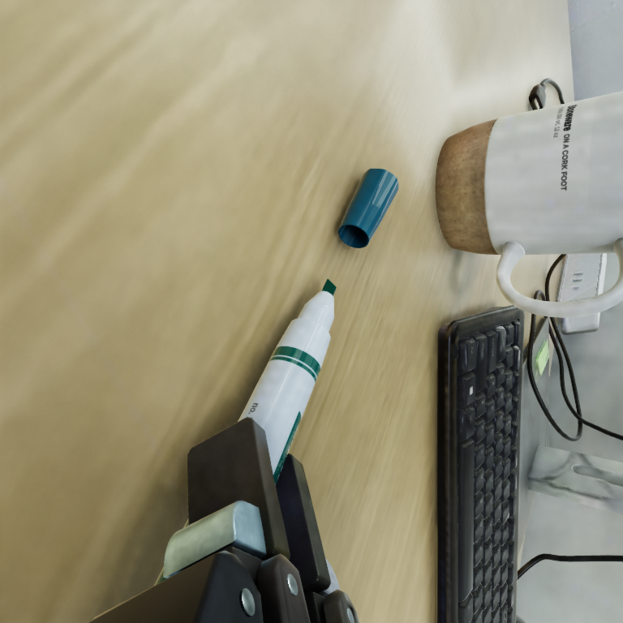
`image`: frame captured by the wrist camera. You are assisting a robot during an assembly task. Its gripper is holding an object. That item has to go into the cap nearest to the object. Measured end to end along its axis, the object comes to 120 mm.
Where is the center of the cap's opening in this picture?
(353, 236)
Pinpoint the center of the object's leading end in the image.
(330, 281)
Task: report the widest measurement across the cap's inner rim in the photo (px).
31 px
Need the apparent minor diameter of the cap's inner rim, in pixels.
20 px
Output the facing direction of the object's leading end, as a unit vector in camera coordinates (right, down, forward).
[0.35, -0.76, 0.55]
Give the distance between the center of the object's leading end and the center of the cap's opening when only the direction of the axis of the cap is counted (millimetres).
25.6 mm
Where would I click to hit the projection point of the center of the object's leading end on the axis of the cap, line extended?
(330, 282)
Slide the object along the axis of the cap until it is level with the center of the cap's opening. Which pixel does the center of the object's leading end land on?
(353, 235)
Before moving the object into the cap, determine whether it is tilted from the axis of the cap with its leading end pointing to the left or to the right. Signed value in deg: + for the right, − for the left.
-2
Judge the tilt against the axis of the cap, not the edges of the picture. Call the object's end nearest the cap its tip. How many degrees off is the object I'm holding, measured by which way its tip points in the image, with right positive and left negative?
-2°
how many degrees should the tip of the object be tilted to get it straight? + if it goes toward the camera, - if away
+5°
